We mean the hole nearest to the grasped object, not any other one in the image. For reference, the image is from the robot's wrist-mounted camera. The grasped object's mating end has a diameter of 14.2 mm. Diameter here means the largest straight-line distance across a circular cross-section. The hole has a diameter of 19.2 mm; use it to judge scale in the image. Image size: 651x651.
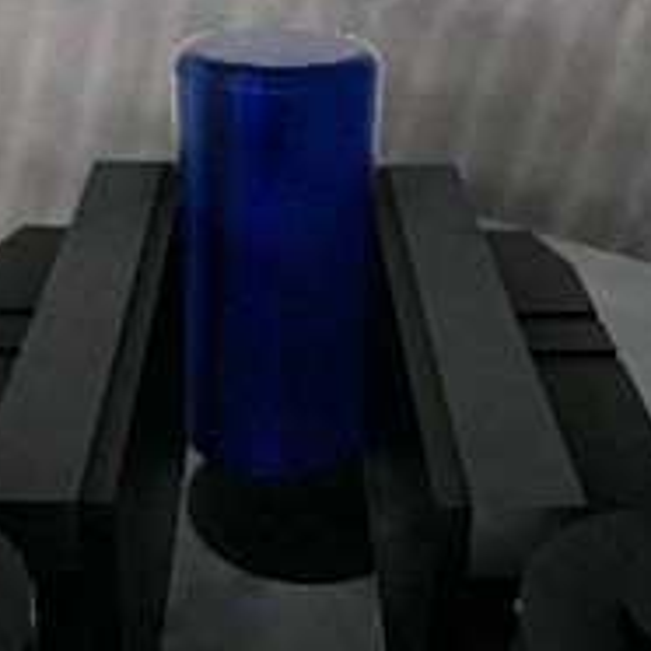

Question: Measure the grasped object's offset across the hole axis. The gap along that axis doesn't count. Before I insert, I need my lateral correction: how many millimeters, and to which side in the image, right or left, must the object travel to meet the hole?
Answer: 2.9 mm, right
